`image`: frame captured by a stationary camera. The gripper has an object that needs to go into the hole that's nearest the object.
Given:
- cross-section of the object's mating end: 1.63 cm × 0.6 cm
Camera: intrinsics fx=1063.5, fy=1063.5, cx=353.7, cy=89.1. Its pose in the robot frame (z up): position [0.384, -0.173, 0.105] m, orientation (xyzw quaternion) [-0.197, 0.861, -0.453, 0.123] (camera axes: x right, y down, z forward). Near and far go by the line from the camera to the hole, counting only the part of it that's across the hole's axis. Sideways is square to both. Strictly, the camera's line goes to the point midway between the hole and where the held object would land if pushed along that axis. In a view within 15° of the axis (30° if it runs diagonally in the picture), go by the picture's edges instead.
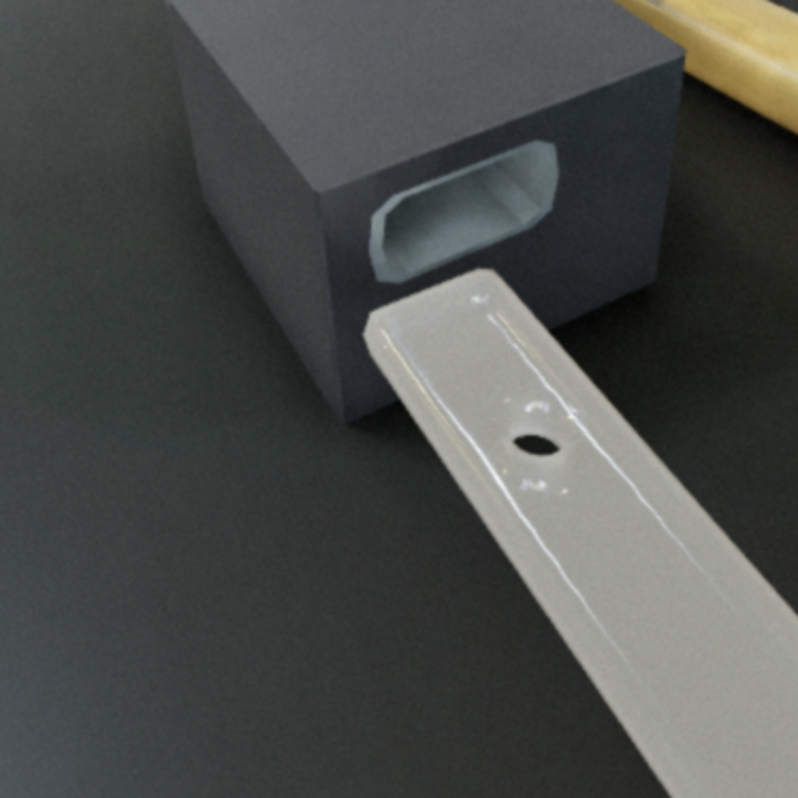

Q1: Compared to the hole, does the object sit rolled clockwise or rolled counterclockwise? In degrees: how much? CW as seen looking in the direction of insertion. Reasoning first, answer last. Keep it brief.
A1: Across its leading end, its midline runs from (357, 326) to (488, 275)
Matched to the hole, that would run from (357, 329) to (488, 273)
So it's rolled about 3° clockwise
So: 3 degrees clockwise
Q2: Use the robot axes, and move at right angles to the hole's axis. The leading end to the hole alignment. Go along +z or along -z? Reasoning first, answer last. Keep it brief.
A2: Move right ≈ 9.7 mm, along [-0.51, -0.70, 0.49]
Move farther from the camera ≈ 2.6 mm, along [-0.29, -0.40, -0.87]
z: 9.7 × 0.49 + 2.6 × -0.87 = 2.5 mm
So: +z
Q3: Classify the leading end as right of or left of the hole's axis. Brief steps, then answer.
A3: Leading end at (424, 300), hole at (467, 212)
Gap along the axis ≈ 7.4 mm
Pushed straight in, it lands at (390, 258)
Its miss has a component of 87.7 px left
Scale that way ≈ 9.06 px/mm
Offset = 87.7 / 9.06 = 9.7 mm
So: left
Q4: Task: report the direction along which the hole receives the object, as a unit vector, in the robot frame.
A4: [0.81, -0.59, 0.00]
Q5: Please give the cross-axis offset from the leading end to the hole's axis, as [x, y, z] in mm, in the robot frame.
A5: [-5.7, -7.8, 2.5]
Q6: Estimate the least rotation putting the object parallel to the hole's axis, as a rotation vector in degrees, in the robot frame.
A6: [1, 1, 0]
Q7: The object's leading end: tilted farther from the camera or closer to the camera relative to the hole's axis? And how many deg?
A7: 1 degree closer
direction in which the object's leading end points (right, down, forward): [-0.45, -0.51, 0.73]
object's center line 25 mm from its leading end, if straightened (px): (569, 483)
